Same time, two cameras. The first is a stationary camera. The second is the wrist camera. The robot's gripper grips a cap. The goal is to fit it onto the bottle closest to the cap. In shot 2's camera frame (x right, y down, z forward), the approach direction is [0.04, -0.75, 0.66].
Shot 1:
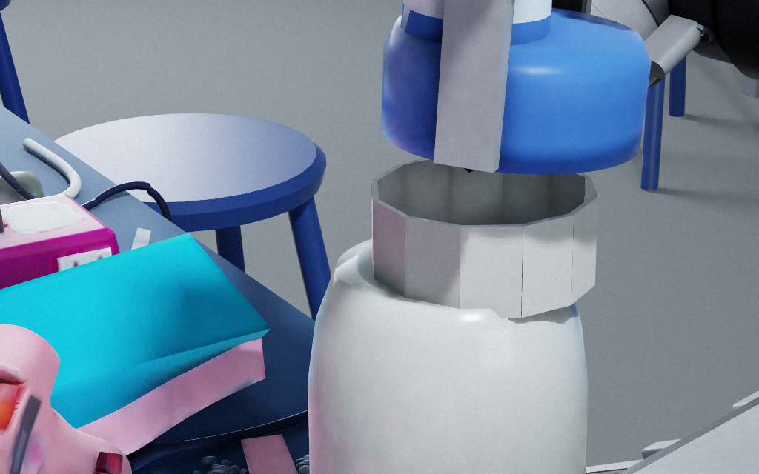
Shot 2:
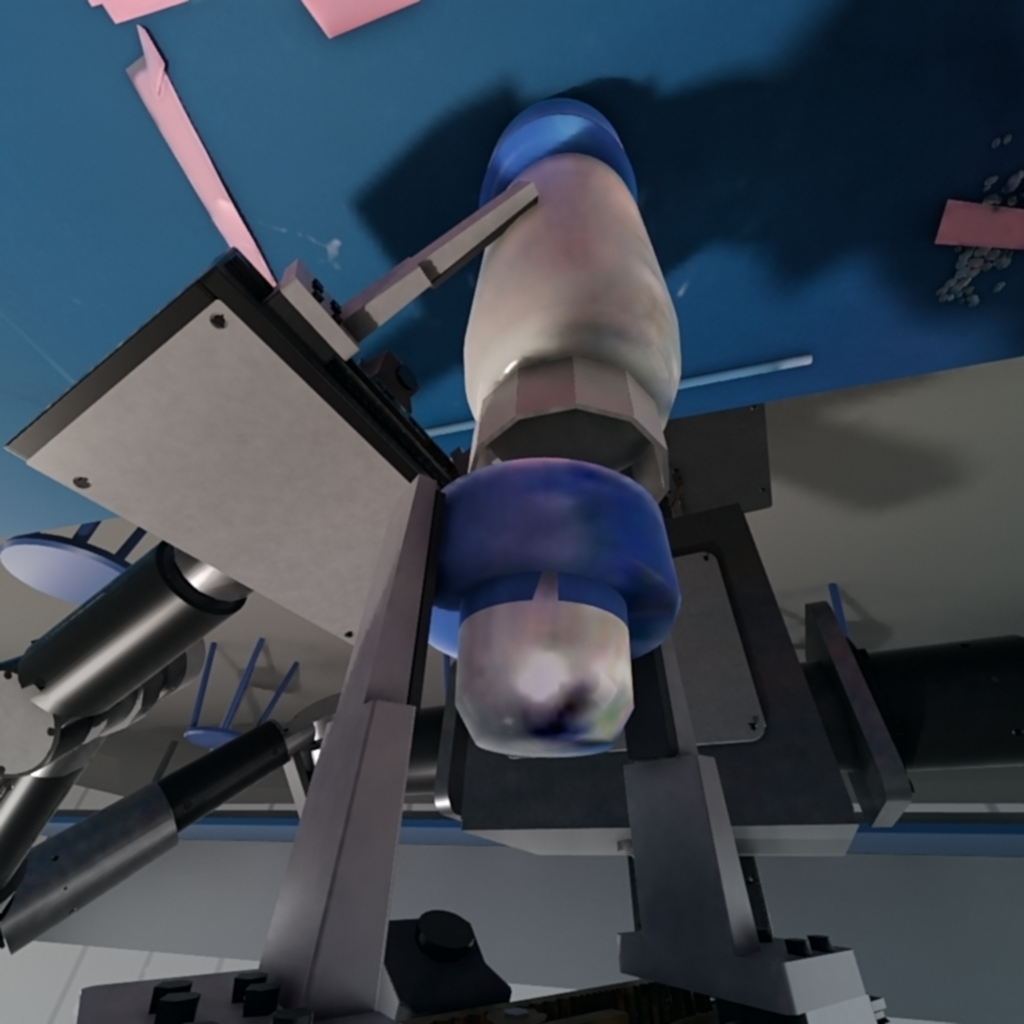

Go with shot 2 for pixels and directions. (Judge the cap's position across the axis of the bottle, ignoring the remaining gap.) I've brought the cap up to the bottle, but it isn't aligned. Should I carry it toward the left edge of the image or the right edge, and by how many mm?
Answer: The right edge, 6.9 mm

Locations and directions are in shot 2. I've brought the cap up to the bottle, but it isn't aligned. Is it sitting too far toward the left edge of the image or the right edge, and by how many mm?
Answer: The left edge, 6.9 mm
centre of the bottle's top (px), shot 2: (567, 487)
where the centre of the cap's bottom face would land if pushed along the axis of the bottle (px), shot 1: (509, 195)

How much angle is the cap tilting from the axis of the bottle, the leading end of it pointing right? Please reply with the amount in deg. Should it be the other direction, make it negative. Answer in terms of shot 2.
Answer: 0
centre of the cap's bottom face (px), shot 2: (541, 538)
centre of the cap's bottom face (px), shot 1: (510, 135)
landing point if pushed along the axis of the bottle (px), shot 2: (541, 497)
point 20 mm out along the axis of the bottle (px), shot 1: (483, 106)
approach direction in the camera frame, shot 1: [0.01, 0.93, 0.36]

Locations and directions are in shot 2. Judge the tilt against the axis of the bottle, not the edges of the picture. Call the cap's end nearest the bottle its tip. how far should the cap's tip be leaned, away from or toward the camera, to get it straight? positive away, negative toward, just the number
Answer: +4°

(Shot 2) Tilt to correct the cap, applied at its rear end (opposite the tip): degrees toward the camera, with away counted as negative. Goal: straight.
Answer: 4°

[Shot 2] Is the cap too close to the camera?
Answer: No.

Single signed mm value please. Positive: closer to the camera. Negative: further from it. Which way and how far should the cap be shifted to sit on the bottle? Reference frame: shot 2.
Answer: 3.7
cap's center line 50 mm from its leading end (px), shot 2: (543, 756)
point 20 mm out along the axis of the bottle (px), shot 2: (569, 546)
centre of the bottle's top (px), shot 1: (482, 187)
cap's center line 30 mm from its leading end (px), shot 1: (520, 8)

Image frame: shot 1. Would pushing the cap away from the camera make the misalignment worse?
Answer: No
